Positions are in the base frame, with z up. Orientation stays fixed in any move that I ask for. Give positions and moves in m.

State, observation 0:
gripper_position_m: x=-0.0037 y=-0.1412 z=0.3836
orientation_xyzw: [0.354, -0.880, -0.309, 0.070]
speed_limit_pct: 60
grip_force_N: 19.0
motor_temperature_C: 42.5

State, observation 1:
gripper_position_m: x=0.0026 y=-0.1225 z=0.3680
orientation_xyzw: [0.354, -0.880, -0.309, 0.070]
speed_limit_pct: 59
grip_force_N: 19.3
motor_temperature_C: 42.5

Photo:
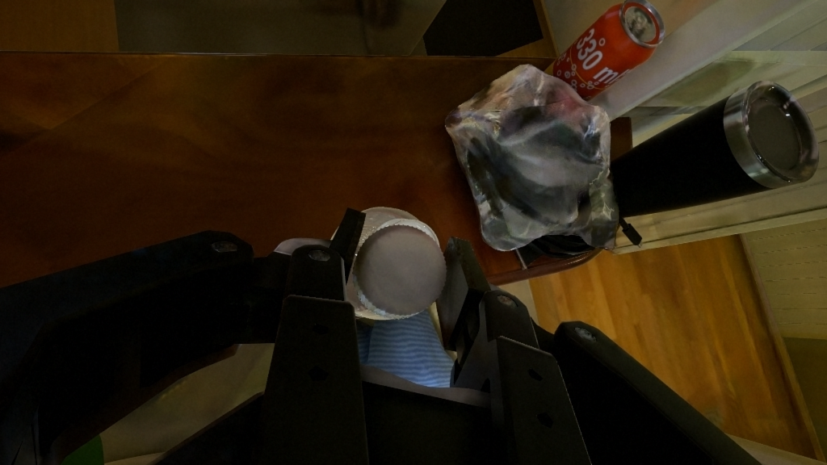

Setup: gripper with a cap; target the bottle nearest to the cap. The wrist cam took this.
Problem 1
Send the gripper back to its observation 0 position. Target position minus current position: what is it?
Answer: x=-0.0063 y=-0.0187 z=0.0156
